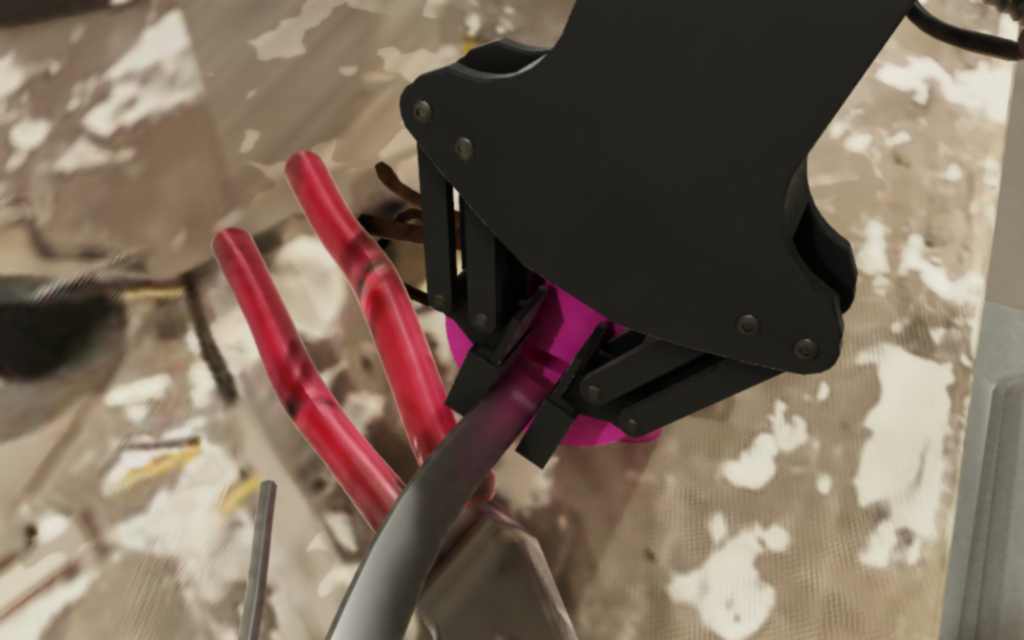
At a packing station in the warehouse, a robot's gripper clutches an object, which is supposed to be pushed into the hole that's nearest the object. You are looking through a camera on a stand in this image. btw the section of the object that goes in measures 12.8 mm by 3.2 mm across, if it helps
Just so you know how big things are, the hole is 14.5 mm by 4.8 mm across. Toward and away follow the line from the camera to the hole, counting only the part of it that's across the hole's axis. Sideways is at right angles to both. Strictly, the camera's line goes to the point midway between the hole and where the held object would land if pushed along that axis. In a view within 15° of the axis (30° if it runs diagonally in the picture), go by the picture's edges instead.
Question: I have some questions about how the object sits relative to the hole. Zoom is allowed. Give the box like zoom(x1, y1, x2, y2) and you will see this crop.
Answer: zoom(410, 320, 620, 530)
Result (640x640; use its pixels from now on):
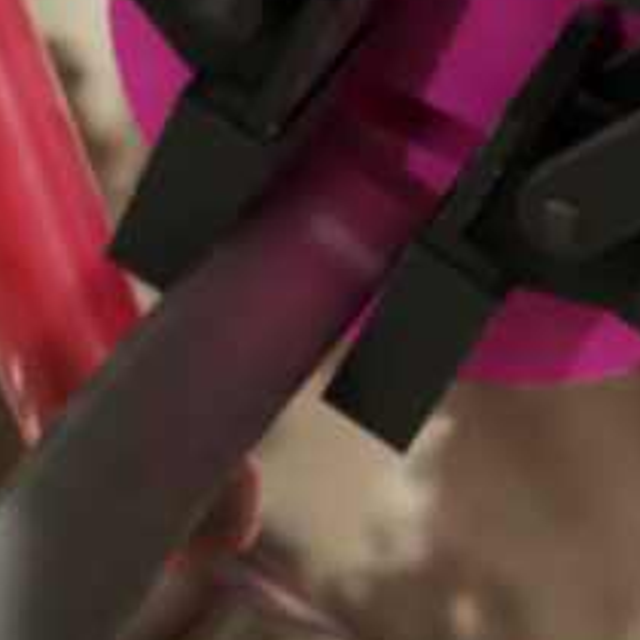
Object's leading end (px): (362, 187)
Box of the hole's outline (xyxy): [326, 68, 489, 166]
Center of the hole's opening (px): (406, 117)

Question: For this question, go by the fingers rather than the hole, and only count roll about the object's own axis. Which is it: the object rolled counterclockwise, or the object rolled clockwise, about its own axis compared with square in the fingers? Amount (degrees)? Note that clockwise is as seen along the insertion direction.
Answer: Clockwise, 4 deg

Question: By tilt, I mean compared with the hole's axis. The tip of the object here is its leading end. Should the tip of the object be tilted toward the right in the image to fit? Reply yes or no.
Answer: yes

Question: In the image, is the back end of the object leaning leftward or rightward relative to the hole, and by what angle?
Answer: Rightward, 3°

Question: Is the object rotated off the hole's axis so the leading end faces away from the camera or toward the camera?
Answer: Away

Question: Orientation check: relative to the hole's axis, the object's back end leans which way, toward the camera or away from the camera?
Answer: Toward
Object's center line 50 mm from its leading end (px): (89, 614)

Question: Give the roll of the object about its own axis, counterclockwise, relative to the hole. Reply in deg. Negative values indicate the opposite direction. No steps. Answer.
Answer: -14

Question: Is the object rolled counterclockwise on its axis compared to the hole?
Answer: No
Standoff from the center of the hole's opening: 5 mm

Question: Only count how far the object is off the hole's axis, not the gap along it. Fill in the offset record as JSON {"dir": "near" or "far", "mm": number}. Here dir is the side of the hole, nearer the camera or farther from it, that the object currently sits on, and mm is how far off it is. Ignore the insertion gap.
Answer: {"dir": "far", "mm": 4}

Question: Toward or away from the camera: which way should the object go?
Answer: Toward the camera
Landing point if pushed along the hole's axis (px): (391, 147)
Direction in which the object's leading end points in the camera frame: [0.36, -0.48, 0.80]
